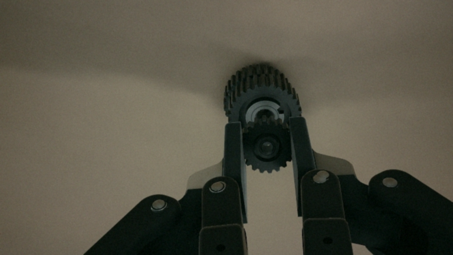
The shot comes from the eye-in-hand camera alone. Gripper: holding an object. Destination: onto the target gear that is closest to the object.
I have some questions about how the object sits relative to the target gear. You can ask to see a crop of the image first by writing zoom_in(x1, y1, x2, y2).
zoom_in(170, 30, 310, 170)
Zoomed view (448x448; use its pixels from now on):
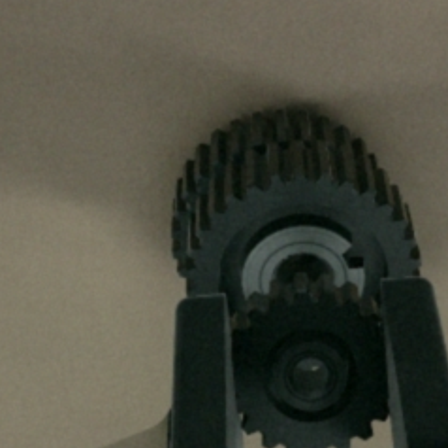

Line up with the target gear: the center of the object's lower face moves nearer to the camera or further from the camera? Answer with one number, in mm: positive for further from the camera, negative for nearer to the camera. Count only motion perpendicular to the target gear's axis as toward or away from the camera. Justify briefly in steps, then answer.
Leading end at (308, 354), target gear at (302, 279)
Gap along the axis ≈ 13.4 mm
Pushed straight on, it lands at (304, 300)
Its miss has a component of 20.8 px further from the camera
Scale that way ≈ 6.21 px/mm
Offset = 20.8 / 6.21 = 3.3 mm
So: -3.3

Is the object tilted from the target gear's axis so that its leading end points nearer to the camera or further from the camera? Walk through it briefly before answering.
Leading end at (308, 354)
10 mm back along its center line: (310, 377)
If it were straight, that would be at (312, 399)
The difference has a component of 19.8 px nearer to the camera
At about 6.58 px/mm, that's 19.8 / 6.58 = 3.0 mm
Its tail end leans asin(3.0 / 10) = 17° that way, so its leading end points further from the camera
So: further
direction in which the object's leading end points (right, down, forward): [0.06, -0.25, 0.97]
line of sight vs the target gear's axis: 31 degrees
